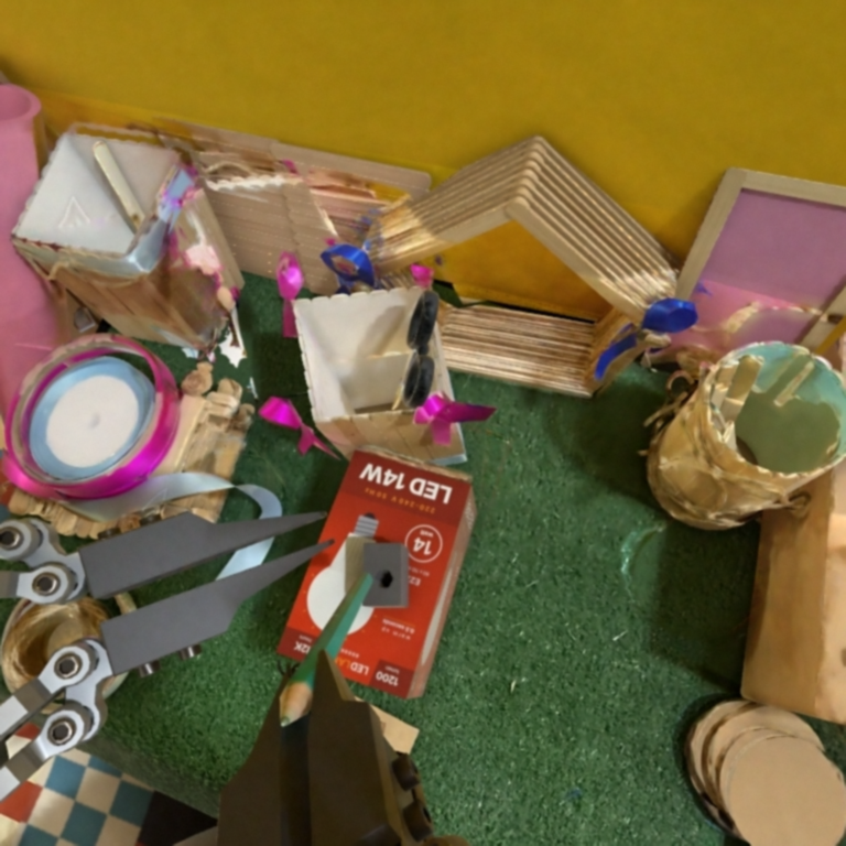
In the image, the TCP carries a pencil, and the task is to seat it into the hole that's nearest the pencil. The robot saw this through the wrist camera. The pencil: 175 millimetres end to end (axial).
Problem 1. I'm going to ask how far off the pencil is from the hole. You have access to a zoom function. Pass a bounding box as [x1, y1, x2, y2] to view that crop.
[310, 510, 430, 630]
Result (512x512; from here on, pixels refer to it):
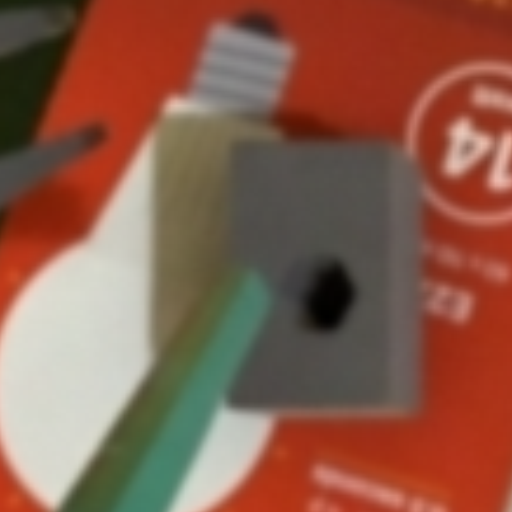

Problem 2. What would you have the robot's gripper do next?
Swing the pencil's back end 7.1° left and 12.7° toward the top of the picture, pivoting on its leading end. Move the pencil 2.8 mm right and 2.9 mm toward the top of the picture. Then guide it straight in.

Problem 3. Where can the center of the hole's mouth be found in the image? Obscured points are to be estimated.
(316, 293)

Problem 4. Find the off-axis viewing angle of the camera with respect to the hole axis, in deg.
11.4°

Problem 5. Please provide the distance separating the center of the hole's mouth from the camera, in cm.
33.6 cm

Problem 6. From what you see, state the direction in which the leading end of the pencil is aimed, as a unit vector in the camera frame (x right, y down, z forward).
[0.00, 0.09, 1.00]

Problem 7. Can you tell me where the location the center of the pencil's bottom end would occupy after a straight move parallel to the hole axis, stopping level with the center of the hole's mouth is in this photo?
(292, 319)

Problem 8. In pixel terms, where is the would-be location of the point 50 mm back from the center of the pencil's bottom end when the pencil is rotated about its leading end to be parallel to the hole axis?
(118, 257)
